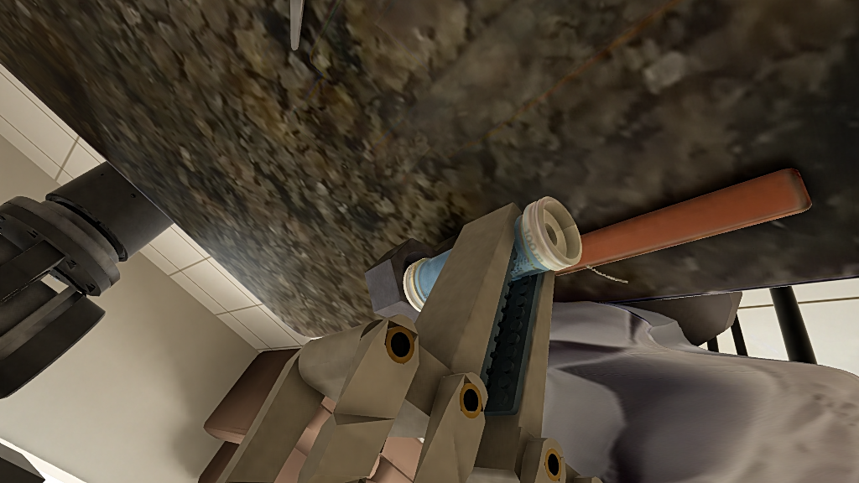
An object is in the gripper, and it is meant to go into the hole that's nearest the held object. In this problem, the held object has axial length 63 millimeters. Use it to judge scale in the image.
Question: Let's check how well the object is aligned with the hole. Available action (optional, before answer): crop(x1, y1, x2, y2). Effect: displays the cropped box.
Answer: crop(260, 70, 620, 430)
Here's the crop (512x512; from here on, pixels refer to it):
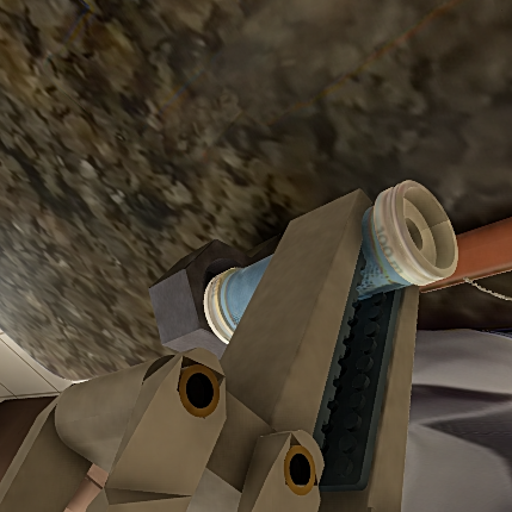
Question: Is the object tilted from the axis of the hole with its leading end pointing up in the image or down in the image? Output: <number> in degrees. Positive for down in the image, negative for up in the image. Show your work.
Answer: Leading end at (232, 310)
50 mm back along its center line: (384, 246)
If it were straight, that would be at (383, 245)
The difference has a component of 1.7 px down in the image
At about 4.83 px/mm, that's 1.7 / 4.83 = 0.4 mm
Its back end leans asin(0.4 / 50) = 0° that way
=> 0
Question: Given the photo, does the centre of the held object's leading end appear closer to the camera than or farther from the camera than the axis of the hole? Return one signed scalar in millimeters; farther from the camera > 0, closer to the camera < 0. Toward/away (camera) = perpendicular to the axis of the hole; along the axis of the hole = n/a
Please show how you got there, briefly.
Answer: Leading end at (232, 310), hole at (232, 292)
Gap along the axis ≈ 11.8 mm
Pushed straight in, it lands at (206, 321)
Its miss has a component of 34.9 px closer to the camera
Scale that way ≈ 2.56 px/mm
Offset = 34.9 / 2.56 = 13.6 mm
=> -13.6
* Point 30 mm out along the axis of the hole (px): (302, 259)
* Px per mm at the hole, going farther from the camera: 2.4
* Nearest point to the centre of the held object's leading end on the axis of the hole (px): (257, 280)
